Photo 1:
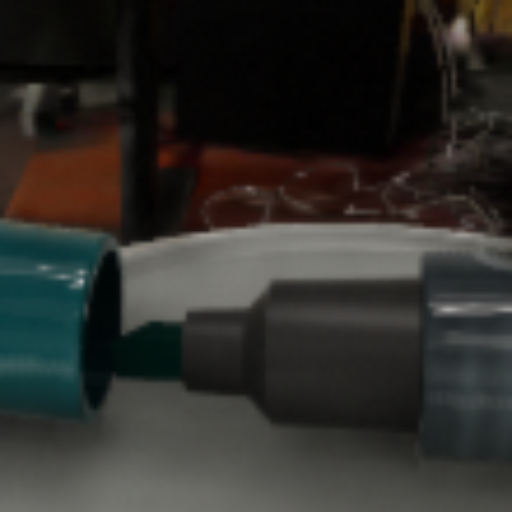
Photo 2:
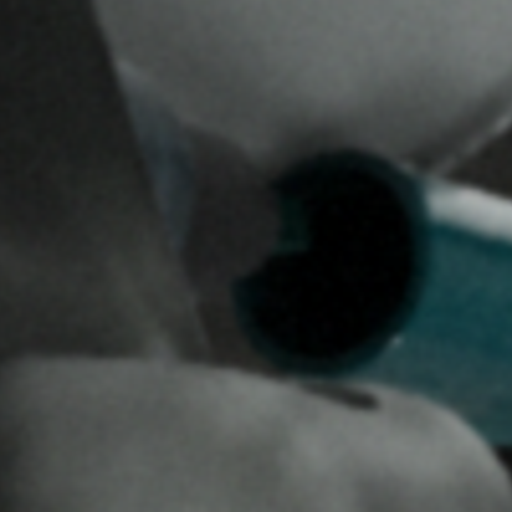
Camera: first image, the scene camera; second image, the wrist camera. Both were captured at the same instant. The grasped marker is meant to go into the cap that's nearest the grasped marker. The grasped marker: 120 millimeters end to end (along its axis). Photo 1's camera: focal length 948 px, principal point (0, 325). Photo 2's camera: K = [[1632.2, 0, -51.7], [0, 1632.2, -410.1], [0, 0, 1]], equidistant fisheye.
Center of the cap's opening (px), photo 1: (103, 329)
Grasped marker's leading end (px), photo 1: (117, 353)
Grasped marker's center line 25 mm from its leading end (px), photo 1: (431, 360)
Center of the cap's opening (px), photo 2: (326, 261)
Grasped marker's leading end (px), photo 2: (288, 229)
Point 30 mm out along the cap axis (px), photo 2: (44, 163)
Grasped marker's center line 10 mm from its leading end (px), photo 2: (213, 215)
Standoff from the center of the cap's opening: 1 mm
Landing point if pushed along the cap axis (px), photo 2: (294, 231)
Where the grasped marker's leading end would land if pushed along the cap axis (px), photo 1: (108, 351)
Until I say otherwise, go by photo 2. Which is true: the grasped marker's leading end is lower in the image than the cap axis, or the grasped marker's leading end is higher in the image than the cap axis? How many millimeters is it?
Higher, 1 mm
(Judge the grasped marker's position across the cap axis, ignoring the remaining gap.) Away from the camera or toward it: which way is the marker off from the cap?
away
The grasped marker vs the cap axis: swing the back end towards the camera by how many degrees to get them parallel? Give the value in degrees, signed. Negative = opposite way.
-5.5
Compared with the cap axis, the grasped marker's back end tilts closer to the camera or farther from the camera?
Closer
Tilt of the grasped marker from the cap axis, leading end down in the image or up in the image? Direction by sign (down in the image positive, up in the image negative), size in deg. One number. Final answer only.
-4.7
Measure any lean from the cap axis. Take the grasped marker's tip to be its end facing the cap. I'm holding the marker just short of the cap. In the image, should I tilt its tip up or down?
Down
